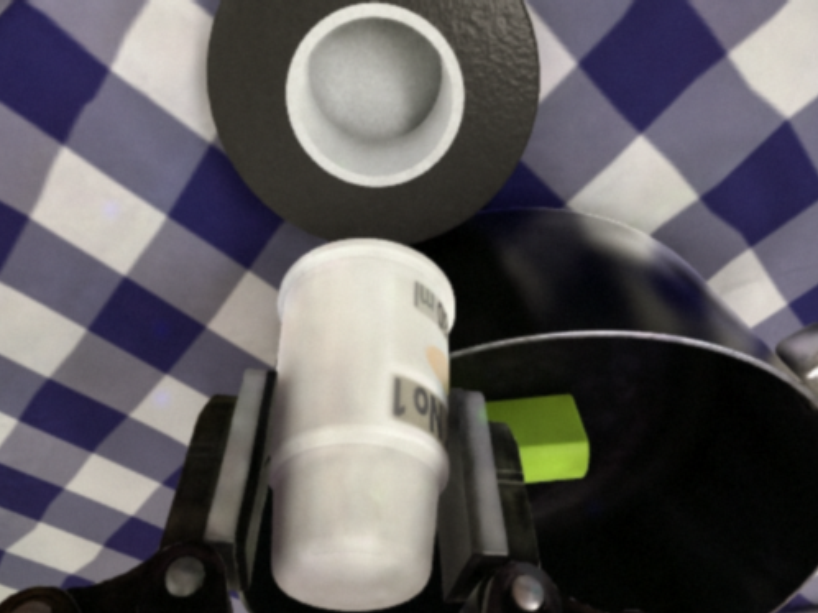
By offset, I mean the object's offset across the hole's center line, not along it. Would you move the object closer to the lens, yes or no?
Yes
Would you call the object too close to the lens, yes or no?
No
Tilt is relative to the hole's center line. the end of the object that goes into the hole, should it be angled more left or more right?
left
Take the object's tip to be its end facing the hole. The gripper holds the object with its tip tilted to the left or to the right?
The tip is tilted to the right.
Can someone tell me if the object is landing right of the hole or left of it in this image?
It's landing left of it.
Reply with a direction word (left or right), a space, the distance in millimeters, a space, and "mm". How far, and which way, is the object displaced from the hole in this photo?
left 2.0 mm
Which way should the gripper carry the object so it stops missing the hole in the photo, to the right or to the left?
It should carry it to the right.
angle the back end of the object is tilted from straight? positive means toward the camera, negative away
-11°
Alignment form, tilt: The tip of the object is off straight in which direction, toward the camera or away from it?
The tip is off straight by 11° toward the camera.
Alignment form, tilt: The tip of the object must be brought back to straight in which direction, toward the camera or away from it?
The tip must be brought back 11° away from the camera.
